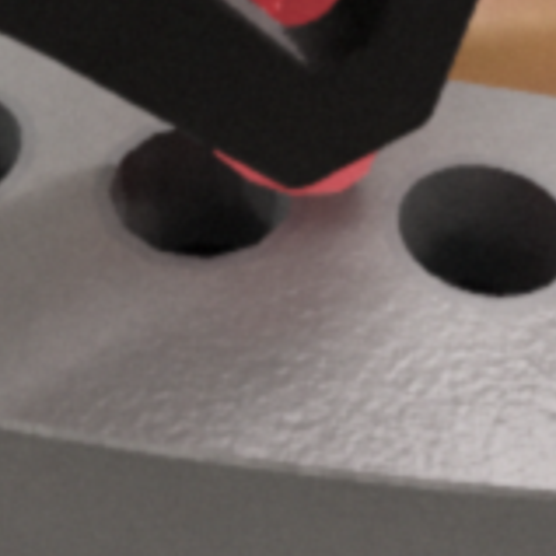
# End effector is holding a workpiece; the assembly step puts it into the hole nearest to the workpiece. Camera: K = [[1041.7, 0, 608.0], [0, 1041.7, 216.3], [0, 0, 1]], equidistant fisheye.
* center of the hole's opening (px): [202, 186]
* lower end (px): [282, 139]
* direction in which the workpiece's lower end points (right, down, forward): [-0.46, 0.74, 0.49]
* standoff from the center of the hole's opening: 4 mm
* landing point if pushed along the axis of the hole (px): [280, 170]
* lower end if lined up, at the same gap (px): [201, 155]
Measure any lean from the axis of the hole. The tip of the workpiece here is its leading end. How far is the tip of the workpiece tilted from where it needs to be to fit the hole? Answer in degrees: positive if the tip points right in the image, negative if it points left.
-14.3°
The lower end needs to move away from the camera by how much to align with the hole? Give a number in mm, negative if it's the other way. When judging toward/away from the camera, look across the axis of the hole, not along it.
-2
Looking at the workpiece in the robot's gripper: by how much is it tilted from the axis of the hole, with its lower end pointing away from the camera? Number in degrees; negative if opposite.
-5.9
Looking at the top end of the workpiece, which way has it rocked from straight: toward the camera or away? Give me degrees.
Away from the camera, 5.9°
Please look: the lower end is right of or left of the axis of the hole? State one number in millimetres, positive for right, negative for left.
8
